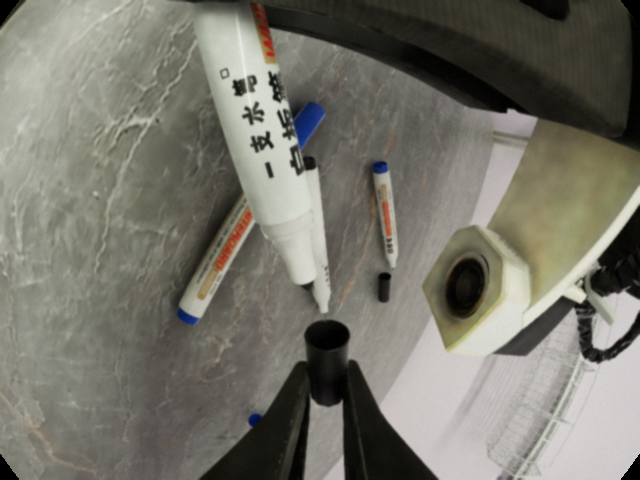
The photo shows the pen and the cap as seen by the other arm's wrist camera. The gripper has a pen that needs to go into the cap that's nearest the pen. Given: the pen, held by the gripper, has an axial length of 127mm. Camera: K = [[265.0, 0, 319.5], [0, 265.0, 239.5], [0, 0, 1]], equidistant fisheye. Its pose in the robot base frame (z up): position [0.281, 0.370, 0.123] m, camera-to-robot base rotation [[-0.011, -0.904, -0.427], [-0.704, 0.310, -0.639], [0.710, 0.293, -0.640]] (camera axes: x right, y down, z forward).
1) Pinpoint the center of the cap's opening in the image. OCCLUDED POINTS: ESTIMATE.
(327,334)
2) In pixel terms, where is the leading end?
(309,290)
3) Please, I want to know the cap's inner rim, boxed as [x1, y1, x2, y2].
[307, 321, 347, 348]
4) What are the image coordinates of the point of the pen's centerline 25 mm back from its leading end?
(281,204)
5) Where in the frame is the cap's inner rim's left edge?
(306,335)
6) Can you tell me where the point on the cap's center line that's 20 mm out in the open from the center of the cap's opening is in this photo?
(326,280)
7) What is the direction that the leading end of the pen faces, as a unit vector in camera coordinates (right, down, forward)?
[0.22, 0.84, 0.50]
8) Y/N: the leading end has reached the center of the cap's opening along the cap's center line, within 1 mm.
No
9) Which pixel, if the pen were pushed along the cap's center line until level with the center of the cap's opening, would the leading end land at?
(312,336)
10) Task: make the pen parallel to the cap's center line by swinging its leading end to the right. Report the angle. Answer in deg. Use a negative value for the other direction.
-11
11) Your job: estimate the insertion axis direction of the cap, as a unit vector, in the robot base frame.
[-1.00, 0.00, 0.02]
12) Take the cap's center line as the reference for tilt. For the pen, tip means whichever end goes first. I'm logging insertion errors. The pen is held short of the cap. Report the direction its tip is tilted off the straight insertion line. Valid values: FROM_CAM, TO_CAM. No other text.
FROM_CAM
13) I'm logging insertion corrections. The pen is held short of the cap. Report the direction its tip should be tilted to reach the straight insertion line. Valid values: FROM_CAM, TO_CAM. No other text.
TO_CAM
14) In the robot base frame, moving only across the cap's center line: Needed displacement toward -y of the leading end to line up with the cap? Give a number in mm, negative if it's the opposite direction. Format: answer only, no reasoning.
+3.7
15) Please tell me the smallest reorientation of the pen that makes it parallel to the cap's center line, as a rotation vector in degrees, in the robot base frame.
[0, -4, -12]
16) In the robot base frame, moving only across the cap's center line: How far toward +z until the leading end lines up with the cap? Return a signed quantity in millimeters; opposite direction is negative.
+2.7
